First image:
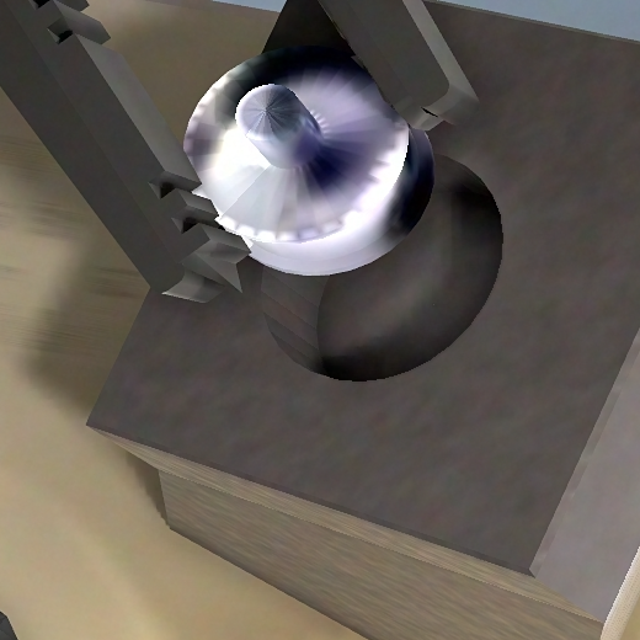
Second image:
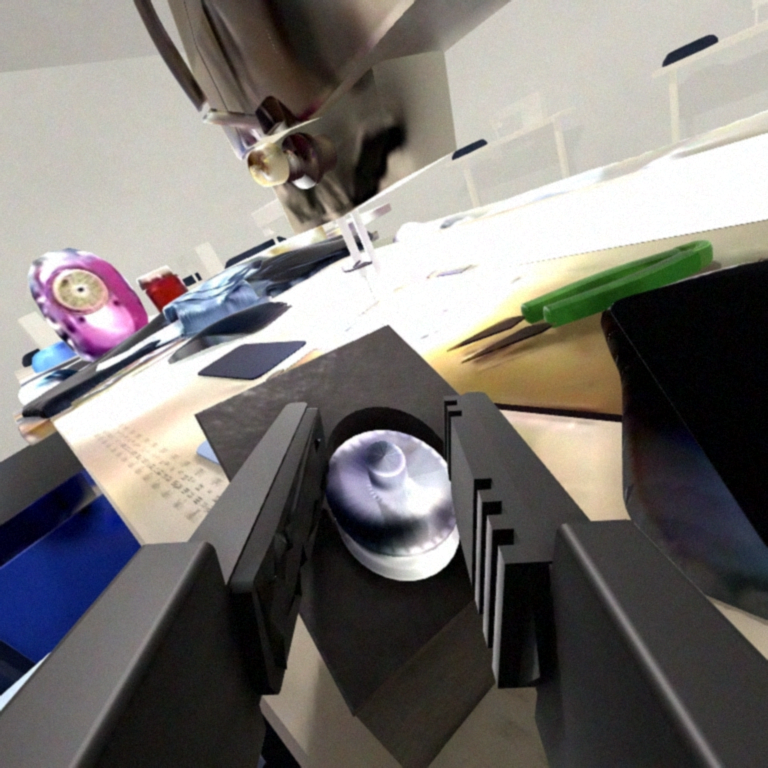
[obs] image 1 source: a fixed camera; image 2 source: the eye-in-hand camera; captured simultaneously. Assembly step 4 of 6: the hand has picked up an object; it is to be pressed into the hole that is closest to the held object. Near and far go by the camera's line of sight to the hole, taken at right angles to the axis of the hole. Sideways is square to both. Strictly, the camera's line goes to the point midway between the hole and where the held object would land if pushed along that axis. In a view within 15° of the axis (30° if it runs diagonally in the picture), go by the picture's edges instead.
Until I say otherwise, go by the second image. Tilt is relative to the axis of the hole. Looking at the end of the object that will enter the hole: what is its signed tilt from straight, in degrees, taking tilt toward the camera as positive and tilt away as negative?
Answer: 5.3°
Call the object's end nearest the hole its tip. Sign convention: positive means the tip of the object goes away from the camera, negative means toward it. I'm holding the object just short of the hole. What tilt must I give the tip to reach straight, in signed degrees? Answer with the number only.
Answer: 5.3
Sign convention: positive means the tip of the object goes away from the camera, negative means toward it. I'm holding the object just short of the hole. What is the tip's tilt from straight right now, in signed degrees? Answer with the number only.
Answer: -5.3
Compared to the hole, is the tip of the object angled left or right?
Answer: Right.
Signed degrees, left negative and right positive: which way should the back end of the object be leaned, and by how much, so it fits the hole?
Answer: +9.2°
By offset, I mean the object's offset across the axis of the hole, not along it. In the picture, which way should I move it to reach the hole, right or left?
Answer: left
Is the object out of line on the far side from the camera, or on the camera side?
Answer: On the camera side, 11 mm.
